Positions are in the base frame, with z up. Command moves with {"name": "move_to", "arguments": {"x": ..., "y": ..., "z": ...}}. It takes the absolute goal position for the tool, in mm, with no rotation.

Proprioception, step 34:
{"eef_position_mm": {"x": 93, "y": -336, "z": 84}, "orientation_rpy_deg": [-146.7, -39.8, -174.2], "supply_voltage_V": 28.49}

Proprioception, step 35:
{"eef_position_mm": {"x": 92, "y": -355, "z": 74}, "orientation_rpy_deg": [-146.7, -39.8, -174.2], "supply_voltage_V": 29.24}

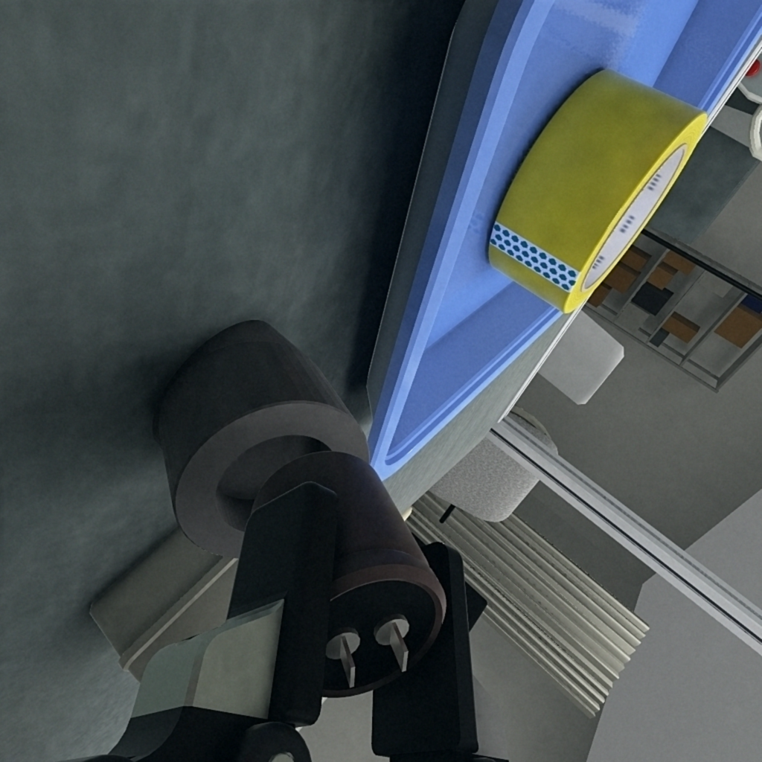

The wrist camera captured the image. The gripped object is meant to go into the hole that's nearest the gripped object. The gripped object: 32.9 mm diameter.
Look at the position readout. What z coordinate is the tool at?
74

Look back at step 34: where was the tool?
{"x": 93, "y": -336, "z": 84}
